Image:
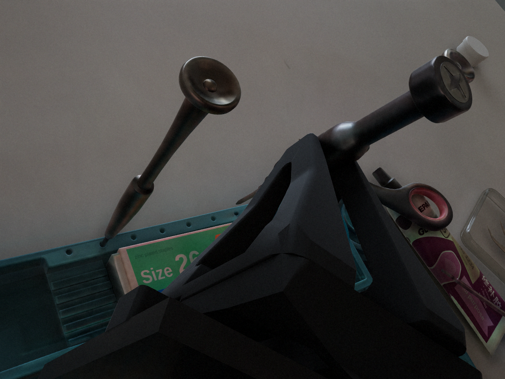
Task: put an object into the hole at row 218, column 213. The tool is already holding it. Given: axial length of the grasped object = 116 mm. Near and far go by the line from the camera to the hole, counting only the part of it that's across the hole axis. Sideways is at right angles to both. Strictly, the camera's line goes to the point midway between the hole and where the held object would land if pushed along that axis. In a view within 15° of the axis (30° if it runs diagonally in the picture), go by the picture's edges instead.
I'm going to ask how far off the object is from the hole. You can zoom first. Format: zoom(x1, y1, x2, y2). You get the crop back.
zoom(180, 160, 280, 260)
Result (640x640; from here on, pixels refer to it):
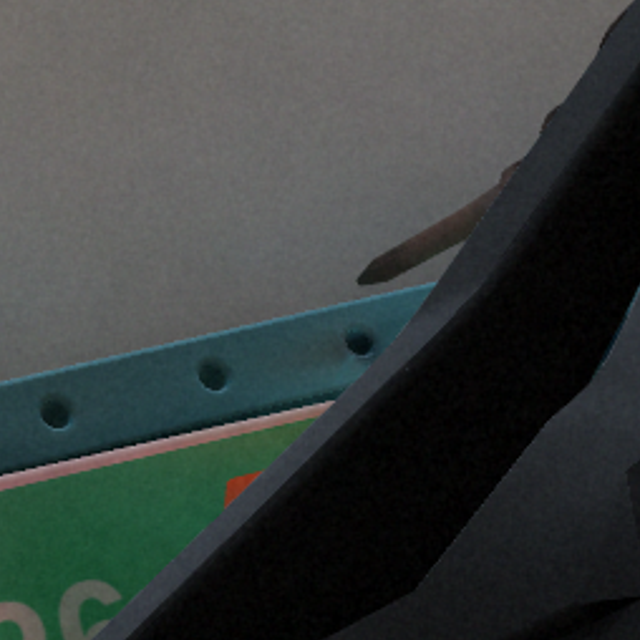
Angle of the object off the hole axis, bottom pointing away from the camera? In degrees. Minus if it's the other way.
4
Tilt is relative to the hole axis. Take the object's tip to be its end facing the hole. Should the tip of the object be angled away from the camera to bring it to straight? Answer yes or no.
no
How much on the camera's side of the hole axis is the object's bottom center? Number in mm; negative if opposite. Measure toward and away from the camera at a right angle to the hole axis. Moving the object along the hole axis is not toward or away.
7.2
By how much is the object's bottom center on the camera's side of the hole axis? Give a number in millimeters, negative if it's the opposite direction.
7.2
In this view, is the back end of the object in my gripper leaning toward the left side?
No
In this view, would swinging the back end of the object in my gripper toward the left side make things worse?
No
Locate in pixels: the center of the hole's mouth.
(213, 376)
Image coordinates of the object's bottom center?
(359, 281)
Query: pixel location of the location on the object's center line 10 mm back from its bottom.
(434, 240)
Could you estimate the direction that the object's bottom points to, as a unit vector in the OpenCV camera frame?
[-0.56, 0.32, 0.76]
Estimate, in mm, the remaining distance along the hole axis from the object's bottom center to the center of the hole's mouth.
30.8 mm
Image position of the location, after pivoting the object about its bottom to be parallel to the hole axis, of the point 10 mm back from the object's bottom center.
(416, 214)
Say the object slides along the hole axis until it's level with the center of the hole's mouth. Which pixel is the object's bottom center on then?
(208, 463)
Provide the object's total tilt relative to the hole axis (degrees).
13°
